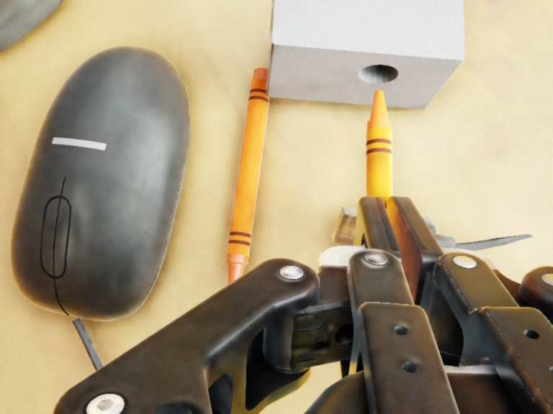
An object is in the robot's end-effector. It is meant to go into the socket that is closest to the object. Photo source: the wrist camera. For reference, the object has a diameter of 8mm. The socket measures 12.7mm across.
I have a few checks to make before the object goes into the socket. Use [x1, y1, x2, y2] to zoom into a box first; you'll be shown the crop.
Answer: [310, 30, 450, 170]
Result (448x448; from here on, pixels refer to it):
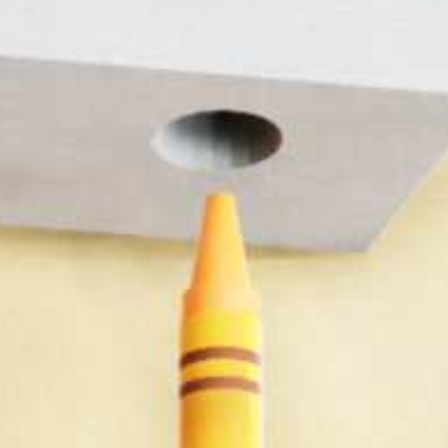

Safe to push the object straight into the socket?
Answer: Yes. It's lined up and straight, so slide it straight in.

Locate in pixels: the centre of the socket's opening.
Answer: (217, 141)

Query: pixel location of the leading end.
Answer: (219, 194)

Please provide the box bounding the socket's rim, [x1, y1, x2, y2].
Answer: [152, 110, 282, 170]

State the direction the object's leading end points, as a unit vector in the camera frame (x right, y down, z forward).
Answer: [0.04, -0.97, 0.23]

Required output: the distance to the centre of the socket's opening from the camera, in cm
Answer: 18.7 cm

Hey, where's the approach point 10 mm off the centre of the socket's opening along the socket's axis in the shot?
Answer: (216, 233)

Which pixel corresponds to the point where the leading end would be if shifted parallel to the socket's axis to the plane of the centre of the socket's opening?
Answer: (220, 148)

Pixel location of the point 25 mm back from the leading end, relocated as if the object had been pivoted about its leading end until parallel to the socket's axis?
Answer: (217, 430)
